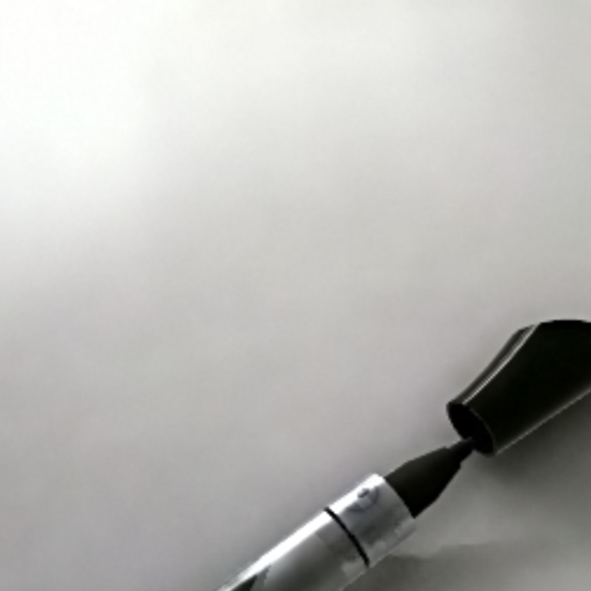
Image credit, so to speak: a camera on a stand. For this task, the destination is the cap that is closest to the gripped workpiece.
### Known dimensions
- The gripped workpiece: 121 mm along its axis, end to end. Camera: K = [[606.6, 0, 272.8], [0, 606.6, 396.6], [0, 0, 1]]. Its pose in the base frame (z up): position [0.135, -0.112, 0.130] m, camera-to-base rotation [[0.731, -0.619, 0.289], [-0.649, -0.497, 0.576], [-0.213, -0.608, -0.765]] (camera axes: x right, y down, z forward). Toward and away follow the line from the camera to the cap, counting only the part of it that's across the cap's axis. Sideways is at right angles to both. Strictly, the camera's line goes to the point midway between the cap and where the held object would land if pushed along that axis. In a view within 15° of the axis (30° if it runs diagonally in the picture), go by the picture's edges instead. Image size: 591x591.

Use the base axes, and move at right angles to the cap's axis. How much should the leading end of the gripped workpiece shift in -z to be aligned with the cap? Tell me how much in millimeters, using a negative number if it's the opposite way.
2.0

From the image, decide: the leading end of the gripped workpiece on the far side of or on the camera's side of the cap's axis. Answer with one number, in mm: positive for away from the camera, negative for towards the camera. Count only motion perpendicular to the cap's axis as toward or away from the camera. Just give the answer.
-3.3

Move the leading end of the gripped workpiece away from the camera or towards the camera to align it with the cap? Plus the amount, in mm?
3.3 mm away

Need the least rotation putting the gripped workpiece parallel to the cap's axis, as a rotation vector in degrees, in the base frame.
[0, -1, -1]

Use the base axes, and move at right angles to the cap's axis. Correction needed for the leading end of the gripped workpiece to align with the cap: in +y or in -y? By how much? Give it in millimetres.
3.5 mm +y

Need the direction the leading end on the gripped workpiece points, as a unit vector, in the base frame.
[0.99, -0.13, 0.00]

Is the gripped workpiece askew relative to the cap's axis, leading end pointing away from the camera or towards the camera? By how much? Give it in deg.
1.2 deg away

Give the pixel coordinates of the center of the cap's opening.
(471, 428)

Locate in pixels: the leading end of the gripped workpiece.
(474, 440)

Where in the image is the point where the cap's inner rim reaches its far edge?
(461, 436)

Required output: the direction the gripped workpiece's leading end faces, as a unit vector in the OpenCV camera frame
[0.81, -0.55, 0.21]

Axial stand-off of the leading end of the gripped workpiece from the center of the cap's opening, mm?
2.7 mm

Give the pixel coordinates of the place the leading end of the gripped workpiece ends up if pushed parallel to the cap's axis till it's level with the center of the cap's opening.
(483, 433)

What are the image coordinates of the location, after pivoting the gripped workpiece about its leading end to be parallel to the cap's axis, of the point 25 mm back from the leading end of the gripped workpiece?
(386, 506)
